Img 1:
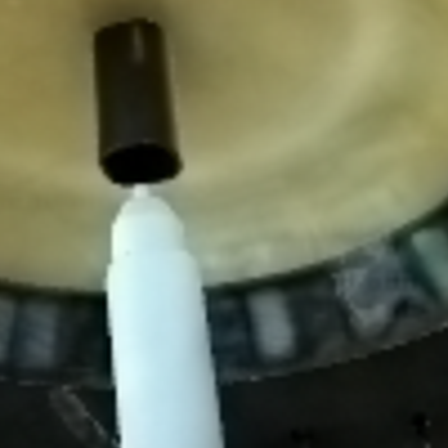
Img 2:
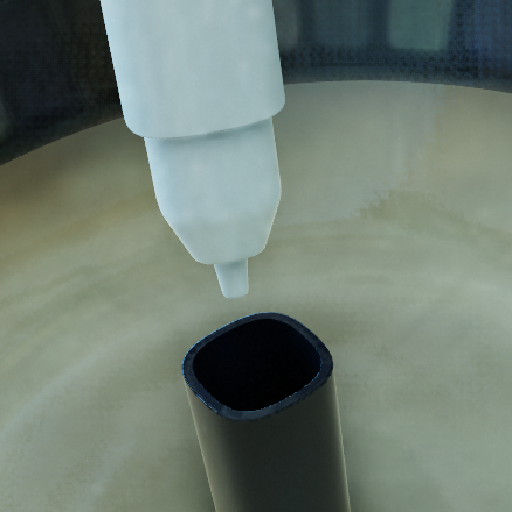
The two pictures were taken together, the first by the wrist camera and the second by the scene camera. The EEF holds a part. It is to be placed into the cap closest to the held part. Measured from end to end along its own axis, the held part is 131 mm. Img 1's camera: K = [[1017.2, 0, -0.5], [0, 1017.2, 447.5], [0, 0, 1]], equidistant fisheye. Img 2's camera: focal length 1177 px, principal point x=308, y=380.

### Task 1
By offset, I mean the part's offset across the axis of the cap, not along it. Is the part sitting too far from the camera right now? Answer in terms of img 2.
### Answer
Yes

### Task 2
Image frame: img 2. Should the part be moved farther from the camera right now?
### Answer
No

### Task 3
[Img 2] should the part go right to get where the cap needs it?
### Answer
yes

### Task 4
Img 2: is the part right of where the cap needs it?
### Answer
no

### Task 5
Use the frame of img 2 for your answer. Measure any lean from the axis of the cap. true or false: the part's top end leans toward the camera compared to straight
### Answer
false

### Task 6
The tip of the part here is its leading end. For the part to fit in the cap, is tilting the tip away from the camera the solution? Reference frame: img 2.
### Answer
Yes
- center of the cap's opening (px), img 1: x=140, y=164
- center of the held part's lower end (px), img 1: x=140, y=187
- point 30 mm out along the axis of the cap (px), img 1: x=149, y=286
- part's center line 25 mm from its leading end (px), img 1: x=152, y=278
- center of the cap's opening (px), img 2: x=256, y=363
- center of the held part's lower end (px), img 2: x=236, y=295
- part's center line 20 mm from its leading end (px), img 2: x=211, y=147
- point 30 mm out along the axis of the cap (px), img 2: x=224, y=172
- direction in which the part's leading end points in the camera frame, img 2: [0.11, 0.83, 0.55]
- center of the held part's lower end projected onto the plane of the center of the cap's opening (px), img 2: x=244, y=343
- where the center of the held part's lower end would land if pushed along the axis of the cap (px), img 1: x=138, y=154
